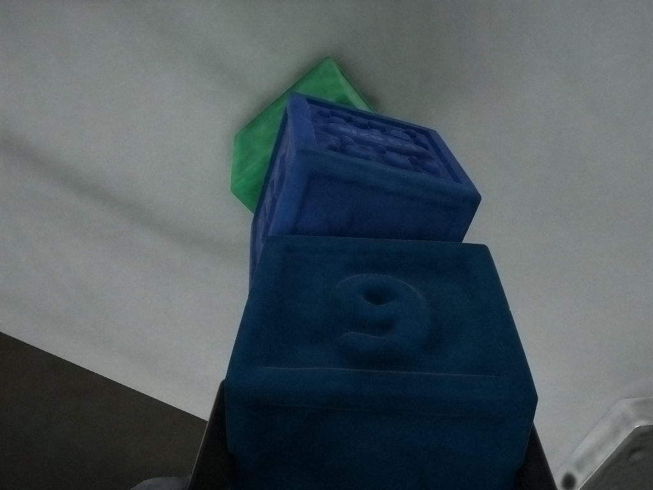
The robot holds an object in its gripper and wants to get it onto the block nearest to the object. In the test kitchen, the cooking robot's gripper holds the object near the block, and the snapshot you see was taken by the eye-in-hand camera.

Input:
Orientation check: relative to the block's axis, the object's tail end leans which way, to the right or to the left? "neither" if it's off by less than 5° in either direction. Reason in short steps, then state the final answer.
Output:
Leading end at (369, 325)
50 mm back along its center line: (371, 479)
If it were straight, that would be at (406, 480)
The difference has a component of 33.3 px to the left
At about 5.05 px/mm, that's 33.3 / 5.05 = 6.6 mm
Its tail end leans asin(6.6 / 50) = 8° that way, so its leading end points to the right
So: left
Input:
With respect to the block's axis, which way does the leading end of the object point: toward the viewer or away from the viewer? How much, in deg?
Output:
2° away
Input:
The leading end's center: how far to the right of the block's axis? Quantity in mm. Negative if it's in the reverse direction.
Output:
-2.3
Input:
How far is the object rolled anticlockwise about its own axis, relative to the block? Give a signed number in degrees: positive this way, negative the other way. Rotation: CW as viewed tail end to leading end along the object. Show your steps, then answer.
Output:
Across its leading end, its midline runs from (267, 319) to (473, 330)
Matched to the block, that would run from (270, 296) to (465, 352)
So it's rolled about 16° anticlockwise
So: +16
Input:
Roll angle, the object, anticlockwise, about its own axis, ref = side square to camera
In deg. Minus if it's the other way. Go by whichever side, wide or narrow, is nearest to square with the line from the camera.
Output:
-4
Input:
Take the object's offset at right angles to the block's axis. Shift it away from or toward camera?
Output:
Toward
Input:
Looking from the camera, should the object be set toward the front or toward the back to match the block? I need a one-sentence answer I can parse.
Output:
It should be set toward the front.
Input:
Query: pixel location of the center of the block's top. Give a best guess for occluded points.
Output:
(361, 258)
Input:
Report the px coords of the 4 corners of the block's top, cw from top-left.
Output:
(297, 148), (485, 197), (414, 346), (246, 314)
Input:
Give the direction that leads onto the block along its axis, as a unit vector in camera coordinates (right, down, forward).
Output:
[-0.09, -0.51, 0.86]
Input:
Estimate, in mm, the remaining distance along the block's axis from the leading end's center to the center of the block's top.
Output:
19.1 mm
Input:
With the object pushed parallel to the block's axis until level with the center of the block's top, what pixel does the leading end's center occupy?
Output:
(360, 284)
